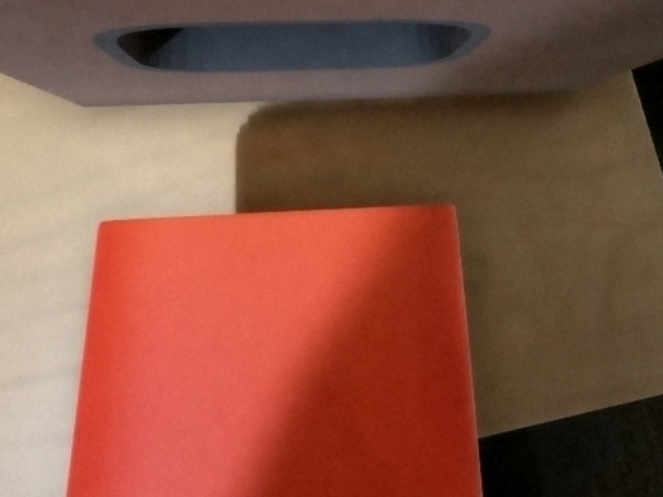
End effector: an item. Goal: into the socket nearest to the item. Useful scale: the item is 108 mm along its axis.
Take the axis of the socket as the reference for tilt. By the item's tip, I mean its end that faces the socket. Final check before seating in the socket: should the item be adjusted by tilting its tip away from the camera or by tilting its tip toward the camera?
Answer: It should be adjusted by tilting its tip 5° toward the camera.

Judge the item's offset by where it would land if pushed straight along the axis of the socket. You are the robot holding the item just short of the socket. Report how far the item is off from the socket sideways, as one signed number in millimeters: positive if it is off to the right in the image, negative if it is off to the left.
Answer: -2 mm

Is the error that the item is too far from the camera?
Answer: Yes

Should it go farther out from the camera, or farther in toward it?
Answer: Farther in toward the camera, 1 mm.

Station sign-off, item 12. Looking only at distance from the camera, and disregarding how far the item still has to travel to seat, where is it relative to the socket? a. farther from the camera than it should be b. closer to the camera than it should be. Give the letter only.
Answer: a
